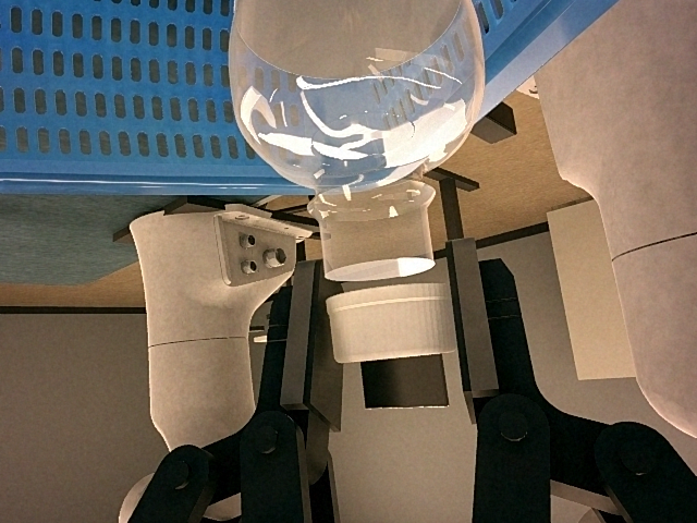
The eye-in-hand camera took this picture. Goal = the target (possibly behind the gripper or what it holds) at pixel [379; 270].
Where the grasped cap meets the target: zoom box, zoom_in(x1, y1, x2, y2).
zoom_in(270, 230, 460, 420)
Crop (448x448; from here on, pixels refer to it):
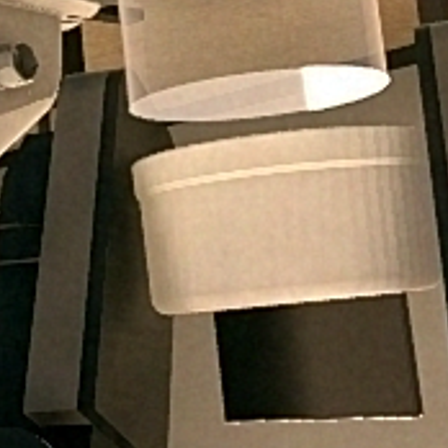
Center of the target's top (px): [258, 96]
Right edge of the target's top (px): [389, 81]
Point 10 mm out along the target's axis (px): [270, 200]
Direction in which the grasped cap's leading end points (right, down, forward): [-0.10, -0.98, 0.19]

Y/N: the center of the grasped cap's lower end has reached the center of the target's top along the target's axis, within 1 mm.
No
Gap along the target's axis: 5 mm
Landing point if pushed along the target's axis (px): [276, 107]
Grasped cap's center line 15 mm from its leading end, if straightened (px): [299, 301]

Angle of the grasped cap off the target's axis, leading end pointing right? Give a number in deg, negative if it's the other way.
1

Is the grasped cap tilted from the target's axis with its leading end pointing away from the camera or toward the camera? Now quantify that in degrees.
0 degrees

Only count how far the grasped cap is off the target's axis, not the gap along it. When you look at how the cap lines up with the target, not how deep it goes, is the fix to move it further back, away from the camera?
No

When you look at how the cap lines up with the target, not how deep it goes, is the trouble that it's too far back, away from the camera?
Yes
